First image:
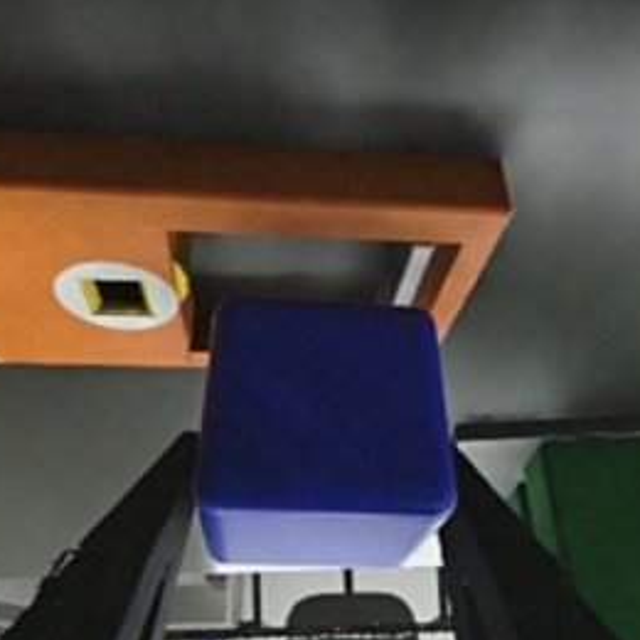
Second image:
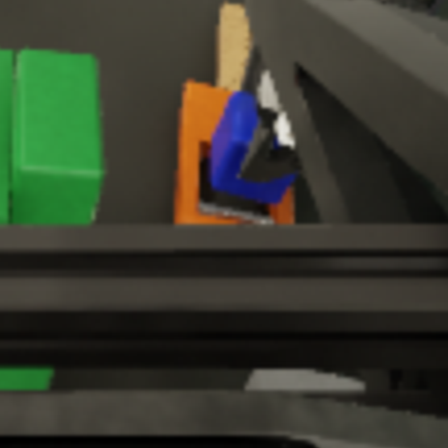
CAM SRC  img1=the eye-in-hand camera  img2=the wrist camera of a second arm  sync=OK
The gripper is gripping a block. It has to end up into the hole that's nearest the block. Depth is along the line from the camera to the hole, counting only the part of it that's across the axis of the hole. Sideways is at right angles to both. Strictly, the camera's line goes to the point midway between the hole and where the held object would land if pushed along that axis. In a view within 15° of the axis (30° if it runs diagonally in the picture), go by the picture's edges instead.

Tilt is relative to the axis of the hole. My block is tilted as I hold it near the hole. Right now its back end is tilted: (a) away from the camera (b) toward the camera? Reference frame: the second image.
a
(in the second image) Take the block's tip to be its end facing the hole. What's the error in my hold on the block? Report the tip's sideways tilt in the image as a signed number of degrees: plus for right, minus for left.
-3.4°
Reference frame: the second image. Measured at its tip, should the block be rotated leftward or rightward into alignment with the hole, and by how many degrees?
Rightward, 3.4°
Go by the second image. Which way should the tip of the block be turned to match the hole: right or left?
Right
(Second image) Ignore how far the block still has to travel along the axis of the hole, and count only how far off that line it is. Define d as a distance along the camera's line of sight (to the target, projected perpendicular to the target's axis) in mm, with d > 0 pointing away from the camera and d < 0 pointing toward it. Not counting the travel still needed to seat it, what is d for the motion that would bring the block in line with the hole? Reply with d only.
2
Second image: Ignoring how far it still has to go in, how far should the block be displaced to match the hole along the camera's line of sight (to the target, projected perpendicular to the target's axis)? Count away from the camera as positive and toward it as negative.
+2 mm
